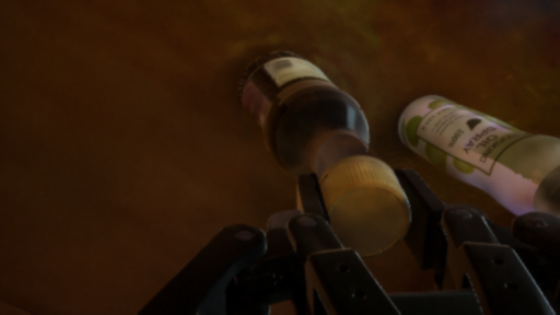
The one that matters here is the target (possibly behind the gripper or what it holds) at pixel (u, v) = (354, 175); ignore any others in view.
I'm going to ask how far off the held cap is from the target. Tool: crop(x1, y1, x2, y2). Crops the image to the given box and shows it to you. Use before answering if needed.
crop(280, 100, 440, 260)
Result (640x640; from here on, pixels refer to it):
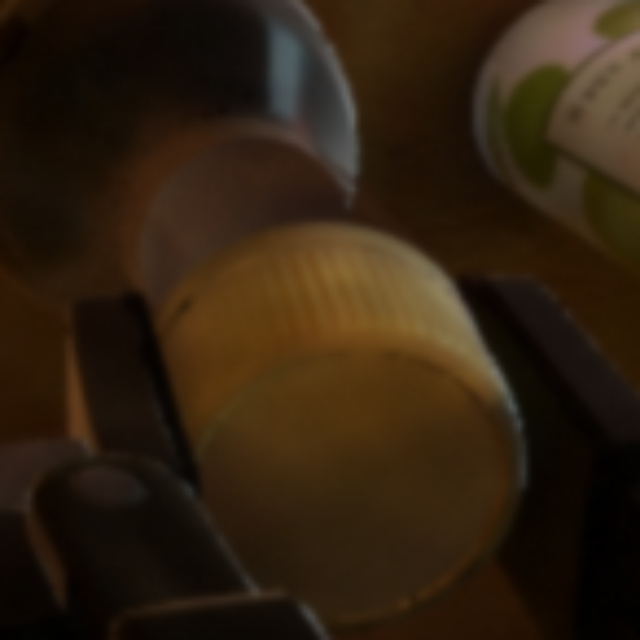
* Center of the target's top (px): [300, 300]
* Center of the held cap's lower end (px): [304, 376]
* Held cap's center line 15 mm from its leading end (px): [335, 462]
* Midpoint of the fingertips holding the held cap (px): [292, 371]
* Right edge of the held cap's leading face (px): [476, 378]
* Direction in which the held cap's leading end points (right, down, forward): [-0.02, -0.44, 0.90]
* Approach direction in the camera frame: [-0.17, -0.32, 0.93]
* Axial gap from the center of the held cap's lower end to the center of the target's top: 14 mm
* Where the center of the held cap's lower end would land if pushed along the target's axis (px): [257, 323]
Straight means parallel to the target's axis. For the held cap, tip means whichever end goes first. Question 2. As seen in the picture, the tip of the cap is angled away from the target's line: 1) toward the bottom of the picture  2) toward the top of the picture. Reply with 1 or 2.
2
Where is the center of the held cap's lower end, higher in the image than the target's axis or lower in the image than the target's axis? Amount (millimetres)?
2 mm lower
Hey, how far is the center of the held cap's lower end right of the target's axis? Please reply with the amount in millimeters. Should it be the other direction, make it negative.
-5
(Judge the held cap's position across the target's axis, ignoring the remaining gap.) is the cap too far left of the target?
yes
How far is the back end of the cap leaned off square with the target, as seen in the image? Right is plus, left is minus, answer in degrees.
-9°
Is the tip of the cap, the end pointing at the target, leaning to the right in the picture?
Yes
